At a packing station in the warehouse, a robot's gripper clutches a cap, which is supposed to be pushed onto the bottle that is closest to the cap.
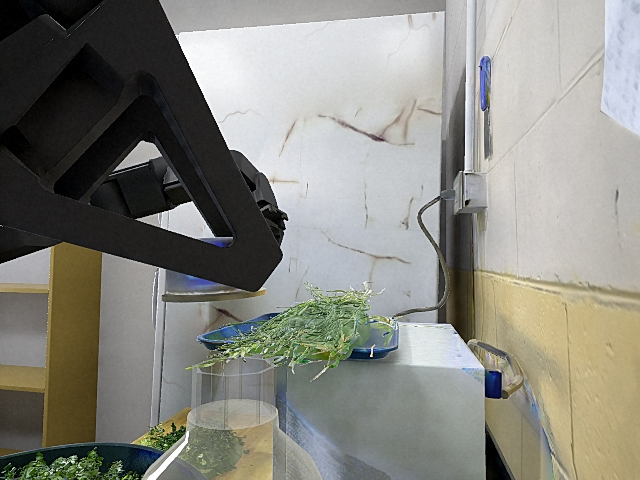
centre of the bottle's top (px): [234, 365]
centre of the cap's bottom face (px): [215, 296]
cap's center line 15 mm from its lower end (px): [213, 249]
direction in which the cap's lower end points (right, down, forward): [0.05, 1.00, -0.03]

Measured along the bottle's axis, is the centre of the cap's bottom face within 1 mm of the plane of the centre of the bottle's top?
no
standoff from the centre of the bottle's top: 20.5 mm
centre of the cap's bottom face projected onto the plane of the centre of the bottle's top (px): [213, 360]

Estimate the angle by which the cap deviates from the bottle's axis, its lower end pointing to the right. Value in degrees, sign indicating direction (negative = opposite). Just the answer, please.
4

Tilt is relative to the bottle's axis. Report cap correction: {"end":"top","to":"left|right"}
{"end":"top","to":"right"}

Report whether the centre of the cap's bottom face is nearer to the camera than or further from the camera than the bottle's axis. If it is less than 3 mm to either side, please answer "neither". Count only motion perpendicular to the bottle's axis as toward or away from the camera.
further
